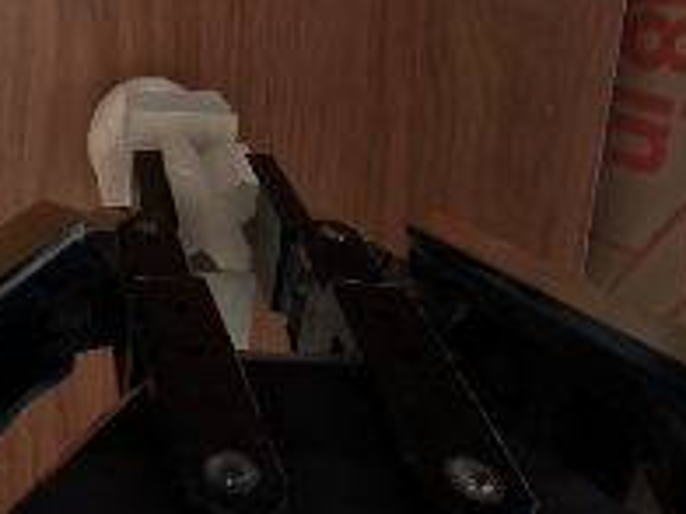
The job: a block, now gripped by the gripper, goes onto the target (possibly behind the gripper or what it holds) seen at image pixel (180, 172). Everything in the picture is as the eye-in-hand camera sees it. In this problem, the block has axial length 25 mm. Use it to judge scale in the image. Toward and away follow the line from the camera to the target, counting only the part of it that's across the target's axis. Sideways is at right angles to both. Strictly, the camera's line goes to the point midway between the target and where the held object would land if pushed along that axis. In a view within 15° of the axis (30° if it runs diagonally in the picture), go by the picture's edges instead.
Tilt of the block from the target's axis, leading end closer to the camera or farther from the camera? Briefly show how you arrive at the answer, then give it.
If it were straight, the block would be seen about 22° from end-on
It's seen about 26° from end-on
Its tail end leans 26 - 22 = 4° farther from the camera, so its leading end points closer to the camera
Answer: closer

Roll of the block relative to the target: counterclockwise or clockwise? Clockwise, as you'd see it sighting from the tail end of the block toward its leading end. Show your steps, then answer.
Across its leading end, its midline runs from [150, 172] to [237, 184]
Matched to the target, that would run from [149, 176] to [238, 180]
So it's rolled about 6° clockwise
Answer: clockwise

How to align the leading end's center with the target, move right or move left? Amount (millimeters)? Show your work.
Leading end at [193, 178], target at [180, 172]
Gap along the axis ≈ 4.8 mm
Pushed straight on, it lands at [191, 172]
Its miss has a component of 10.2 px right
Scale that way ≈ 3.62 px/mm
Offset = 10.2 / 3.62 = 2.8 mm
Answer: 2.8 mm left

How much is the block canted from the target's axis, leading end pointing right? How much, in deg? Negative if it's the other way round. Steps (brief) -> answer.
Leading end at [193, 178]
20 mm back along its center line: [205, 213]
If it were straight, that would be at [205, 208]
The difference has a component of 2.0 px left
At about 4.18 px/mm, that's 2.0 / 4.18 = 0.5 mm
Its tail end leans asin(0.5 / 20) = 1° that way, so its leading end points right
Answer: 1

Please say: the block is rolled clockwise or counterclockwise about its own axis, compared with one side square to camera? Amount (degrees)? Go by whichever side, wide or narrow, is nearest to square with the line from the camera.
28° clockwise

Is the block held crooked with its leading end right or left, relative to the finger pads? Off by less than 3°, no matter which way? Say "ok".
ok
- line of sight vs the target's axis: 21°
